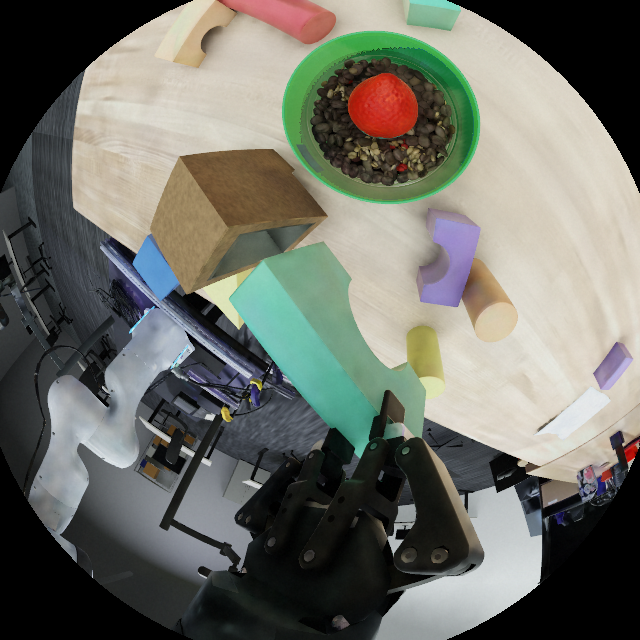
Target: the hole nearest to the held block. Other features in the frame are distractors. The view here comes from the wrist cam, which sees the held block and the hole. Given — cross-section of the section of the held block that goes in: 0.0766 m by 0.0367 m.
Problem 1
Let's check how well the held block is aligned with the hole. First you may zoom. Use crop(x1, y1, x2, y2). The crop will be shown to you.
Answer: crop(160, 170, 460, 470)
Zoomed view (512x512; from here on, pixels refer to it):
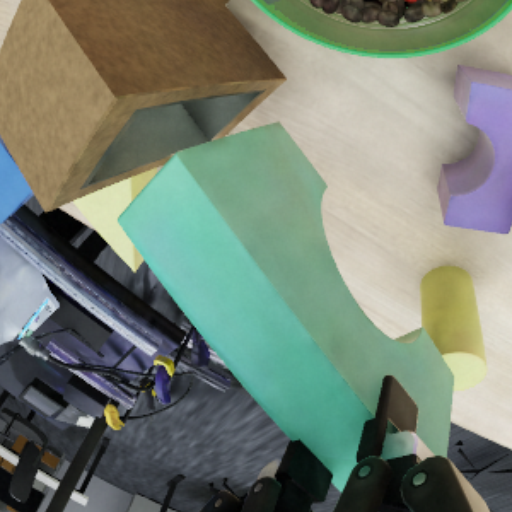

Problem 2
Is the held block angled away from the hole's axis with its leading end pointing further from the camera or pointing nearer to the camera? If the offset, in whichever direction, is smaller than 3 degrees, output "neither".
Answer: neither

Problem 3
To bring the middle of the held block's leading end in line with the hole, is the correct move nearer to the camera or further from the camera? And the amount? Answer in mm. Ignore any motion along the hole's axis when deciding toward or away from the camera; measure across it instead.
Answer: Can't tell exactly from this view: somewhere between 1 mm further and 11 mm further. A closer look or another angle would help.

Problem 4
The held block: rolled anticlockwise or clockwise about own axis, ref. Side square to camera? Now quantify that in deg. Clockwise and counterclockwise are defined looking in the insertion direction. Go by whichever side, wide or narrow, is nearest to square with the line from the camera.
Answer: anticlockwise, 33 degrees

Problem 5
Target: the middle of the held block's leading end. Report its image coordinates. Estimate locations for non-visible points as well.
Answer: (206, 161)

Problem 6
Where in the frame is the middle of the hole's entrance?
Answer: (183, 130)

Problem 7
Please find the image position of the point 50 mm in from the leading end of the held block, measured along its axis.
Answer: (285, 266)

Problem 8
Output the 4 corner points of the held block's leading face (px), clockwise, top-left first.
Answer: (174, 152), (279, 120), (225, 167), (114, 219)

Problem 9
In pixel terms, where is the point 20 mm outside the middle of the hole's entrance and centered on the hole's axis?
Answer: (213, 169)

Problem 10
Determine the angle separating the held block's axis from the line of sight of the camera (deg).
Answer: 79 degrees

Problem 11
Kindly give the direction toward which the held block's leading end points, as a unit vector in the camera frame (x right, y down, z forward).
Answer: [-0.60, -0.80, -0.10]

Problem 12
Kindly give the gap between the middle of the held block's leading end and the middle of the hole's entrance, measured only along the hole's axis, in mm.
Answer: 16 mm

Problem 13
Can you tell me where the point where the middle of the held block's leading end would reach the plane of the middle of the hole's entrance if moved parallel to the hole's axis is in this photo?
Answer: (182, 128)
